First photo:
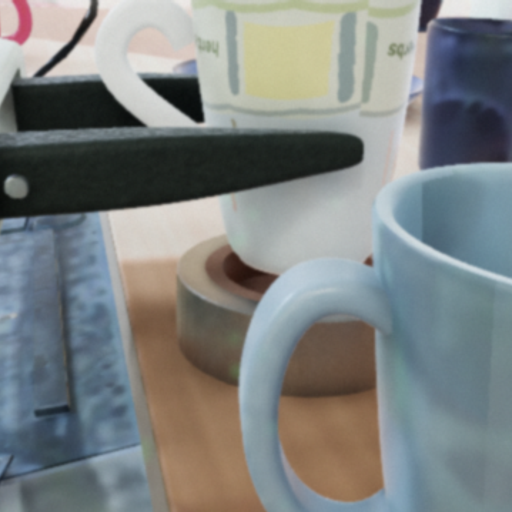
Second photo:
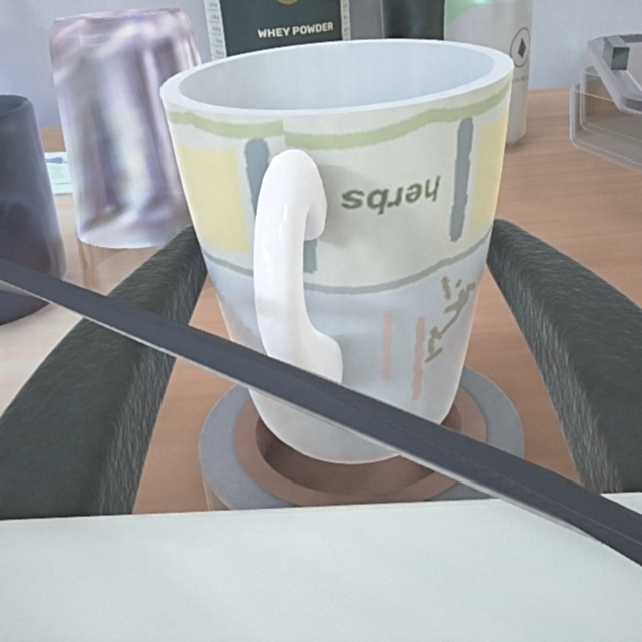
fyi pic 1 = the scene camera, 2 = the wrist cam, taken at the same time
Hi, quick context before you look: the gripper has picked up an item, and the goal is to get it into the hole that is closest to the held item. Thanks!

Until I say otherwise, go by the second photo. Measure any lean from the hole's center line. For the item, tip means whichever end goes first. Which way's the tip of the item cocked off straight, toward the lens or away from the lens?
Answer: Away
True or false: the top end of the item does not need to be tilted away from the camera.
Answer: False
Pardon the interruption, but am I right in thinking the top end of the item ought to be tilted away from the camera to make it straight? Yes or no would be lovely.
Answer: Yes
